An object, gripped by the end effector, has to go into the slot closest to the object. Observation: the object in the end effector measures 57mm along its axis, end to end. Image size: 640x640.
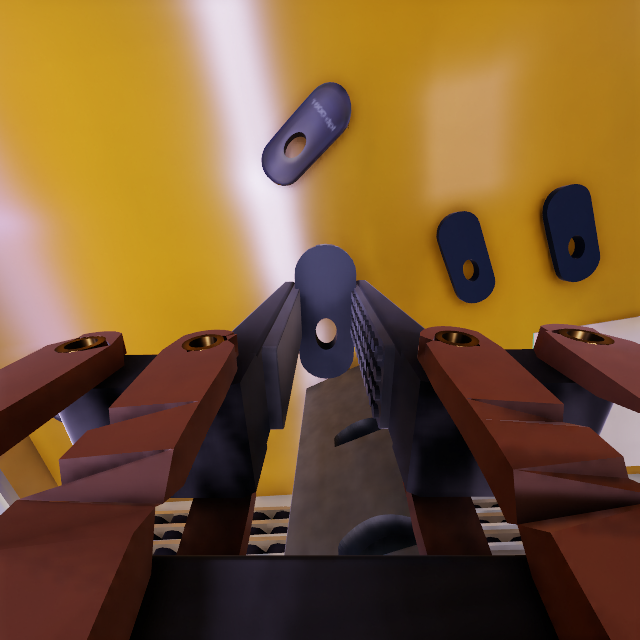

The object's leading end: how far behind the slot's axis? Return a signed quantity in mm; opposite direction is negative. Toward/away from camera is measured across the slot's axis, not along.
-2.2

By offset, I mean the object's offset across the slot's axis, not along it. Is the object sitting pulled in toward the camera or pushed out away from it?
Pulled in toward the camera, 2.2 mm.

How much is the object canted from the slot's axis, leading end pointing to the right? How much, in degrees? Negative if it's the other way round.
-24.8

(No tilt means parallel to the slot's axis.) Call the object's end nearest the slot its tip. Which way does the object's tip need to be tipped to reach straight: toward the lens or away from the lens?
Toward the lens, by 10.3°.

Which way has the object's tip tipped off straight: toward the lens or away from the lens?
Away from the lens, by 10.3°.
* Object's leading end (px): [326, 375]
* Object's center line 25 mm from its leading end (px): [326, 323]
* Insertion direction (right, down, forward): [0.46, 0.84, 0.27]
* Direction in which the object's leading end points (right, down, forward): [0.02, 0.93, 0.36]
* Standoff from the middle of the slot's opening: 35.7 mm
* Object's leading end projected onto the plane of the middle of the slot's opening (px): [360, 431]
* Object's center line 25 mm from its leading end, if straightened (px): [299, 329]
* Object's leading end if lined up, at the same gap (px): [326, 372]
